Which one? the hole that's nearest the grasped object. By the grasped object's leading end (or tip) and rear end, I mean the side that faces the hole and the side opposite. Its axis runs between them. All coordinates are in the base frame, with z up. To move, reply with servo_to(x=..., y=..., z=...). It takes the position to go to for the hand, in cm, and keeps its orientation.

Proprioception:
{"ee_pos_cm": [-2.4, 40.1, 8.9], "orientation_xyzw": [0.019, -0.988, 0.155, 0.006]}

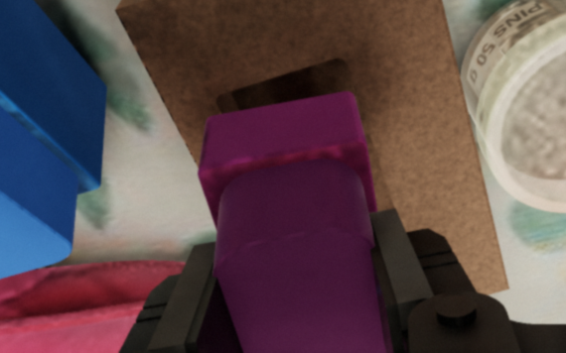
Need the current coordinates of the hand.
[-2.4, 40.1, 8.9]
